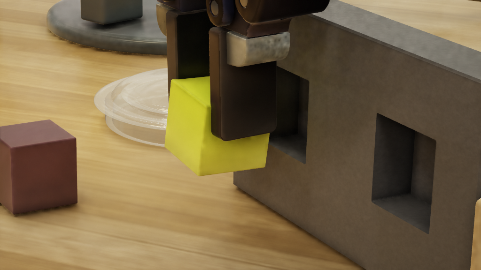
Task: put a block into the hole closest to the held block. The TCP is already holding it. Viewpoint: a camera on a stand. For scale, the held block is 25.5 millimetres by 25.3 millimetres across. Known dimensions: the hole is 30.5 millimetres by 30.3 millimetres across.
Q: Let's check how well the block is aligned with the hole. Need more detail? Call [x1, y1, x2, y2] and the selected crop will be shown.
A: [150, 20, 390, 260]
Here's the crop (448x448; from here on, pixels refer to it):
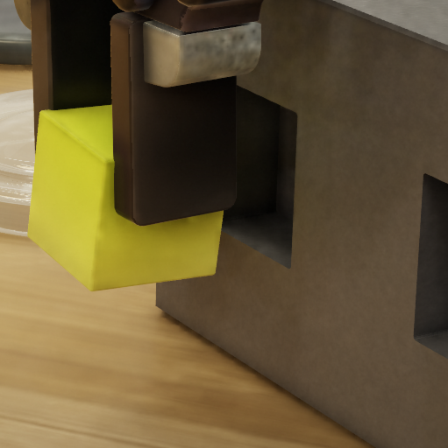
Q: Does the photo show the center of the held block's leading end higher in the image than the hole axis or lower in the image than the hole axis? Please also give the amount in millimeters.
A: Lower, 1.2 mm
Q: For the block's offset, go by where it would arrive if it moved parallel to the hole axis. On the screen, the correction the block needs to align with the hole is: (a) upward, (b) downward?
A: (a) upward
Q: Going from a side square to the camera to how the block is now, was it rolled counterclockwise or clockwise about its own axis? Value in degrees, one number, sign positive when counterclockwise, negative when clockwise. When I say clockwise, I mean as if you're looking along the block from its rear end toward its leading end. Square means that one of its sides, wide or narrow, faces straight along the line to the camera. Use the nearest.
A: -26
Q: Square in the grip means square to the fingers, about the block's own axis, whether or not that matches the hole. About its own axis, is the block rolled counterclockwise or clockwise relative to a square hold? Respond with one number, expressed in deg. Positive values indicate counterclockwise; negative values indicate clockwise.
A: -7
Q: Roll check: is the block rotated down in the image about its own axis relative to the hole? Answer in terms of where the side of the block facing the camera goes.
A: Yes
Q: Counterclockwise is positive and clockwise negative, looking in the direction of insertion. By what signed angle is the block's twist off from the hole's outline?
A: -6°
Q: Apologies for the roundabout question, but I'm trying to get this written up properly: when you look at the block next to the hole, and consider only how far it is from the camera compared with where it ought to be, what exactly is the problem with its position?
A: It's too close to the camera
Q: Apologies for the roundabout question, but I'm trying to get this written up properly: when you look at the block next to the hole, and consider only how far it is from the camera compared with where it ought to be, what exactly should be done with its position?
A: Move it farther from the camera
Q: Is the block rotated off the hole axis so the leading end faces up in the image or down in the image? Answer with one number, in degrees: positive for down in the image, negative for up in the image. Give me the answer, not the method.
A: 2
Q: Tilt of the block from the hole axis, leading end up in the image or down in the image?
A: Down
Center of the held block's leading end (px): (189, 185)
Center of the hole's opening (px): (251, 170)
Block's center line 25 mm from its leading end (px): (71, 199)
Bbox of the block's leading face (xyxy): [148, 98, 233, 275]
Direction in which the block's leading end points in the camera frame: [0.86, -0.10, 0.50]
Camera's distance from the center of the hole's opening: 46.1 cm
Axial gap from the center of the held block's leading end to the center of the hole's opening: 14.8 mm
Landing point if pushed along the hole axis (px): (257, 175)
